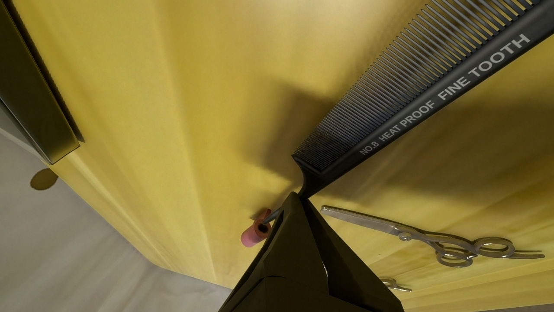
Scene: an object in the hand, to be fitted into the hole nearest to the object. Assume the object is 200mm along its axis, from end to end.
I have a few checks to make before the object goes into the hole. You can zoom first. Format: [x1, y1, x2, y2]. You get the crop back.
[220, 170, 320, 270]
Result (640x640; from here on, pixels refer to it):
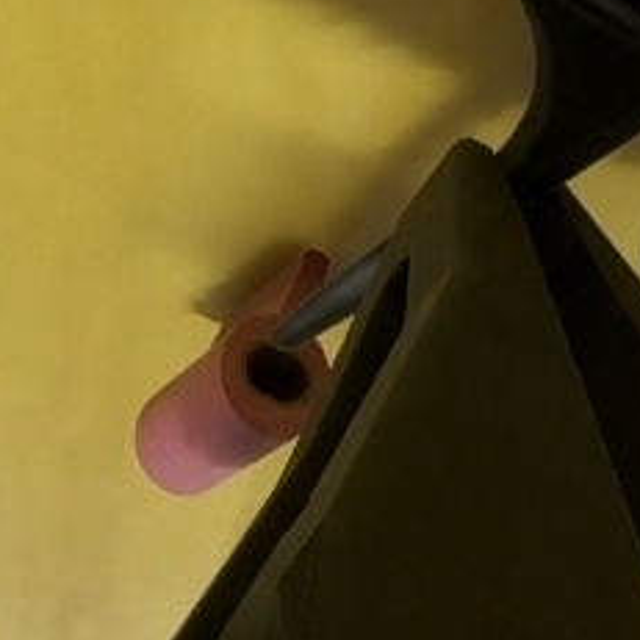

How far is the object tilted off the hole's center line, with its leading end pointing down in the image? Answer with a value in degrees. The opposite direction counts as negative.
-4

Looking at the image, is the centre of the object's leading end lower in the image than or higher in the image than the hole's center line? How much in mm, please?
higher, 3 mm

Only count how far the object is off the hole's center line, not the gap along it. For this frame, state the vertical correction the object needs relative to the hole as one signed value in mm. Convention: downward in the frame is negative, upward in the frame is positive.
-3 mm
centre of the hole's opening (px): (277, 374)
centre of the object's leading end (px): (281, 341)
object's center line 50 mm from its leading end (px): (442, 233)
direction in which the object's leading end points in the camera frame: [-0.42, 0.50, 0.76]
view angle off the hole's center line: 29 deg
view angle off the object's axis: 26 deg
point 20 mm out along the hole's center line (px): (337, 331)
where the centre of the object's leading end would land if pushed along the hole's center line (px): (265, 353)
